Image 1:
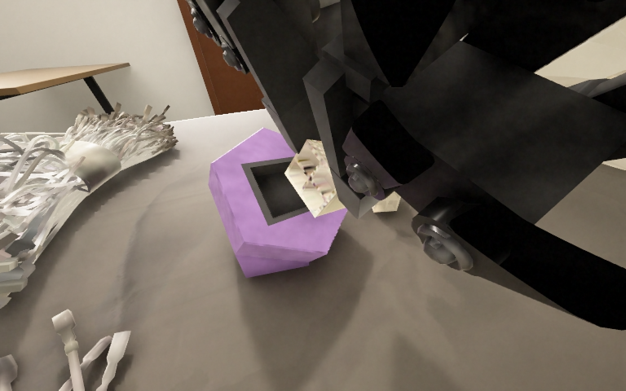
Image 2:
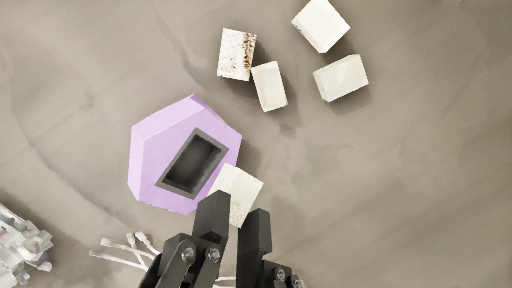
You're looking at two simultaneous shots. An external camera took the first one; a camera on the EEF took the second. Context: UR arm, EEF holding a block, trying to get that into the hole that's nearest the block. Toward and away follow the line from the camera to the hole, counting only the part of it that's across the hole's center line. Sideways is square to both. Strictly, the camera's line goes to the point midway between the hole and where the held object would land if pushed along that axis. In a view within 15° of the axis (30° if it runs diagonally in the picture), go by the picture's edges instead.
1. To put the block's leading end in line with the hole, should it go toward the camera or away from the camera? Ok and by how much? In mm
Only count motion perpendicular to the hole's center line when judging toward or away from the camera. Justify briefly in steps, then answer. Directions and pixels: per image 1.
Image 1: leading end at (324, 190), hole at (292, 184)
Image 2: leading end at (225, 190), hole at (194, 165)
Let g be the gap along the axis, d the offset away from image 1's camera, and s the offset to the right in image 1
s ≈ 10.4 mm
In image 1 it looks 5.0 mm out along the axis: 0.63 g + 0.77 d - 0.08 s = 5.0
In image 2 it looks 19.9 mm out along the axis: 0.64 g - 0.5 d + 0.59 s = 19.9
Solving: g = 16.7 mm, d = -6.1 mm
Final answer: 6.1 mm away
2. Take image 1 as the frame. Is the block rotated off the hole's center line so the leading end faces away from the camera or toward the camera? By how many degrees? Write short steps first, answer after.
If it were straight, the block would be seen about 44° from end-on
It's seen about 58° from end-on
Its tail end leans 58 - 44 = 14° away from the camera, so its leading end points toward the camera
Final answer: 14° toward
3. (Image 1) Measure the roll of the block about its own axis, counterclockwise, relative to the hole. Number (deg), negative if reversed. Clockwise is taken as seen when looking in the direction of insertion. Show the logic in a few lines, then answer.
Across its leading end, its midline runs from (310, 172) to (339, 210)
Matched to the hole, that would run from (310, 172) to (339, 210)
So it's rolled about 0°
Final answer: 0
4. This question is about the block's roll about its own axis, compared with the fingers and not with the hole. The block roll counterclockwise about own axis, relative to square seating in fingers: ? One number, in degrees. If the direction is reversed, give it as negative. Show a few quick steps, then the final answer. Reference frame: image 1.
Across its leading end, its midline runs from (310, 172) to (339, 210)
Square in the fingers, that would run from (310, 172) to (340, 210)
So it's rolled about 1° clockwise
Final answer: -1
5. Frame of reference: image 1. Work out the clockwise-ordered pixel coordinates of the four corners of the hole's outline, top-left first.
(249, 167), (307, 158), (329, 198), (272, 218)
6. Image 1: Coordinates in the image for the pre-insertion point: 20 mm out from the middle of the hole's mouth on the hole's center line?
(314, 155)
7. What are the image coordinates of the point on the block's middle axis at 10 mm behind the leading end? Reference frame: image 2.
(236, 196)
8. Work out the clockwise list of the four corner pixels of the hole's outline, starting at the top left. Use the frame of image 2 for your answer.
(195, 133), (224, 151), (193, 194), (161, 182)
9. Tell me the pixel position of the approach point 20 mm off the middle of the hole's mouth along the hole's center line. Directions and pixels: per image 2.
(214, 185)
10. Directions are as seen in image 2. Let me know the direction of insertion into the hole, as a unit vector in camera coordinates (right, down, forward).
[-0.61, -0.40, 0.69]
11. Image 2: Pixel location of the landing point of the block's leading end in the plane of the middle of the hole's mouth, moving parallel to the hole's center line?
(209, 174)
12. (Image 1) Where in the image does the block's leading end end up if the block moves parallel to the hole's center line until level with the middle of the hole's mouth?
(303, 210)
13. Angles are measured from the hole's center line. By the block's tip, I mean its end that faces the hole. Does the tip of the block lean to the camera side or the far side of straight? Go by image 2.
It leans to the far side, by 13°.
